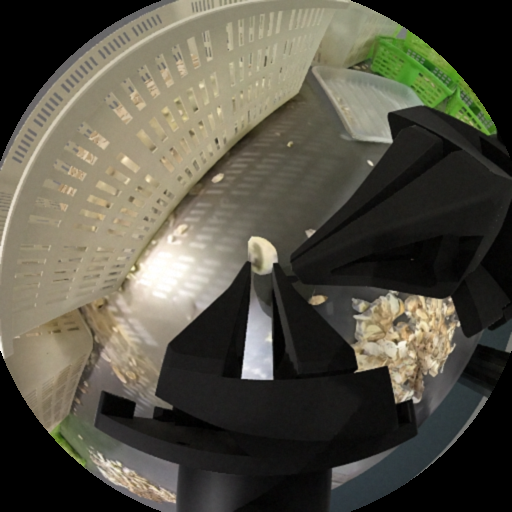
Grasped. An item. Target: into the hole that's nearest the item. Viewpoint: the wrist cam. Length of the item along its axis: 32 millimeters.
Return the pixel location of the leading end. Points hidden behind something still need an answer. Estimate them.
[264, 273]

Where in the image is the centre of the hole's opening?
[284, 279]

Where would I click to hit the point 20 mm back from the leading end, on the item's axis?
[261, 252]

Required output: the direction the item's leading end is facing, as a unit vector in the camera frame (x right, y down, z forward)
[0.14, 0.70, 0.70]

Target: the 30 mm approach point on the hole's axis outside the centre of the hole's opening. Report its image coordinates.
[285, 258]

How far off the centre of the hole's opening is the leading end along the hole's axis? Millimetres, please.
23 mm

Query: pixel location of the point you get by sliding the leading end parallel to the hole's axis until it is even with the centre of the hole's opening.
[267, 288]

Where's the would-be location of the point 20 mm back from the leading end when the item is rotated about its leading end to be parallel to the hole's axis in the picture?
[261, 257]

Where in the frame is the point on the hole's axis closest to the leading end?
[285, 264]

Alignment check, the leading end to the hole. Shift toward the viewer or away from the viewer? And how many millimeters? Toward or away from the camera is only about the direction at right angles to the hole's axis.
6 mm away

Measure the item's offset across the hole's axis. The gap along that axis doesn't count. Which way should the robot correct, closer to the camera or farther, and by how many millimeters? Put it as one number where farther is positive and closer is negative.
+6 mm

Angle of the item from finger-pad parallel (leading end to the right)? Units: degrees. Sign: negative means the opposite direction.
9

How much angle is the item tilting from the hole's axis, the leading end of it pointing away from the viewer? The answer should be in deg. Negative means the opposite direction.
-11

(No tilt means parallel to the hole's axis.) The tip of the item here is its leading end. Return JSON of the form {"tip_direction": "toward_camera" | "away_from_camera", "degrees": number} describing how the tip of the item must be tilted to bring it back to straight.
{"tip_direction": "away_from_camera", "degrees": 11}
